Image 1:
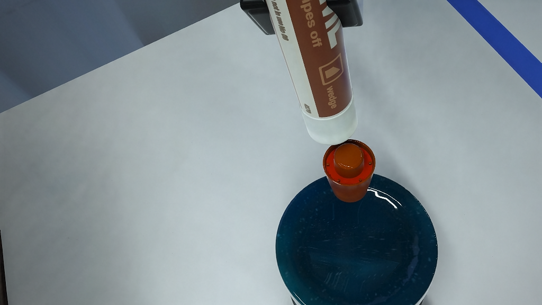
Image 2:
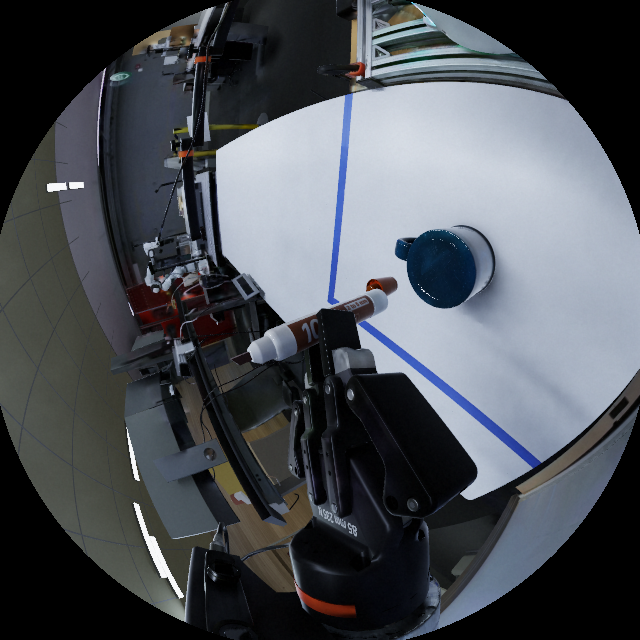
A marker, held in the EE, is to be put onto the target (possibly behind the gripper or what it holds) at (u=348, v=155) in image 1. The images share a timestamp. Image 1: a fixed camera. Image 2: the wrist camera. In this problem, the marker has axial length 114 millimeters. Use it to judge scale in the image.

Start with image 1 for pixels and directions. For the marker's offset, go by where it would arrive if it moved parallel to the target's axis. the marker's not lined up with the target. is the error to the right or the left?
to the left
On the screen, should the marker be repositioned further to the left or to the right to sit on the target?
It should be repositioned further to the right.
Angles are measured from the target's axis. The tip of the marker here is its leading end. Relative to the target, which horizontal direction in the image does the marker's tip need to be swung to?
Left
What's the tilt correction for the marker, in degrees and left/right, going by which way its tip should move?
4.5° left
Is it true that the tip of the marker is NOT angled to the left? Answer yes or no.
yes
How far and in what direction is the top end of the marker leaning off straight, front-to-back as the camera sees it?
2.9° away from the camera
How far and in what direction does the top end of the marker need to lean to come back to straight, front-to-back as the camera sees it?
2.9° toward the camera
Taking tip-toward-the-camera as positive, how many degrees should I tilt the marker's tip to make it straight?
-2.9 degrees
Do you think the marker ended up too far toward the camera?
No
